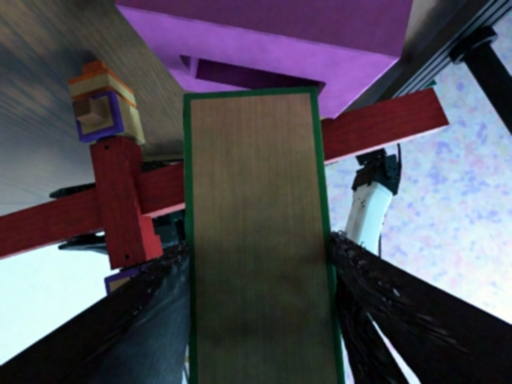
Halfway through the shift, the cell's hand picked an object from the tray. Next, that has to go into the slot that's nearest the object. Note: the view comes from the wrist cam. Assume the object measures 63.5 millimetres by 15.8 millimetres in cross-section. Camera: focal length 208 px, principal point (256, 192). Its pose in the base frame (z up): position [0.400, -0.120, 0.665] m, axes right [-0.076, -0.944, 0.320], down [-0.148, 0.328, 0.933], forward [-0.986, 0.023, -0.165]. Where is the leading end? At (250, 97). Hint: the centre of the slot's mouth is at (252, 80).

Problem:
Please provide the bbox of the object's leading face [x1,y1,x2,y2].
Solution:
[181, 84, 317, 109]
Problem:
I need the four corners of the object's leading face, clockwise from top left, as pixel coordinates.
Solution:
(181, 92), (317, 84), (308, 102), (192, 109)
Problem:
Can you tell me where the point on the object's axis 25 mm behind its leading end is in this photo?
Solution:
(253, 145)
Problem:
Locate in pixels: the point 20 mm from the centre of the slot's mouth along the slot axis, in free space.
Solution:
(245, 119)
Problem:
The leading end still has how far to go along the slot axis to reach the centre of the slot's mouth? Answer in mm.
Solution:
9.1 mm
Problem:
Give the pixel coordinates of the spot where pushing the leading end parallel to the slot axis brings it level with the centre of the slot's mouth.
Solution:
(253, 79)
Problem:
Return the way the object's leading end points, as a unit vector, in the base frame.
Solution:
[0.04, -0.27, -0.96]
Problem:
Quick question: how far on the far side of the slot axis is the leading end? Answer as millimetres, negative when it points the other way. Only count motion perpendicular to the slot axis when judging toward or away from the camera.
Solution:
-0.5
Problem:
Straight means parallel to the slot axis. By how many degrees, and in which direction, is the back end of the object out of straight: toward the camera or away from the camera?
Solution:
11°, toward the camera
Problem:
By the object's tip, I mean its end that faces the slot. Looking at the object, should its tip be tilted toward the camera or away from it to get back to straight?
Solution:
toward
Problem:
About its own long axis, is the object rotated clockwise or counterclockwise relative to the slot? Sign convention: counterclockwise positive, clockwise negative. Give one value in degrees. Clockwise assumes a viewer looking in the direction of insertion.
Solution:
-1
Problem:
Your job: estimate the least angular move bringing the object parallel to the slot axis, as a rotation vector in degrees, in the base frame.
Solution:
[-15, -7, 1]
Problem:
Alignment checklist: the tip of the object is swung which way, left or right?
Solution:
left
